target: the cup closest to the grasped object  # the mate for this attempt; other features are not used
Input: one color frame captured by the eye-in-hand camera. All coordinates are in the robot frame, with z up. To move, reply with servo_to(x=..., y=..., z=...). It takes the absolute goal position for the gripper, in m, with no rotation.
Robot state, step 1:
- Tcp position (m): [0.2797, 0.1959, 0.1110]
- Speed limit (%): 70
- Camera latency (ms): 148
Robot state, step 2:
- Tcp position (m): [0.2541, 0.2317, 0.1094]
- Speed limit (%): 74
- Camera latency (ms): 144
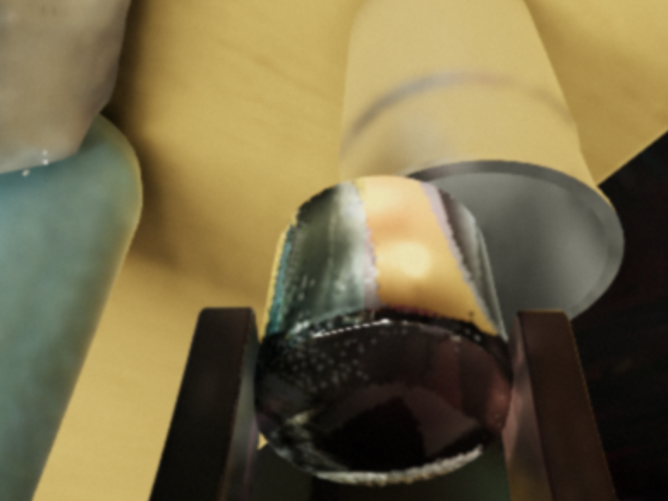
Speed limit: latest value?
74%

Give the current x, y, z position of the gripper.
[0.2541, 0.2317, 0.1094]

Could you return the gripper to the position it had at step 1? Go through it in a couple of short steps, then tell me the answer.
Now at [0.2541, 0.2317, 0.1094]
Move by [0.0256, -0.0358, 0.0016]
x: 0.2541 + 0.0256 = 0.2797
y: 0.2317 - 0.0358 = 0.1959
z: 0.1094 + 0.0016 = 0.1110
Final answer: servo_to(x=0.2797, y=0.1959, z=0.1110)
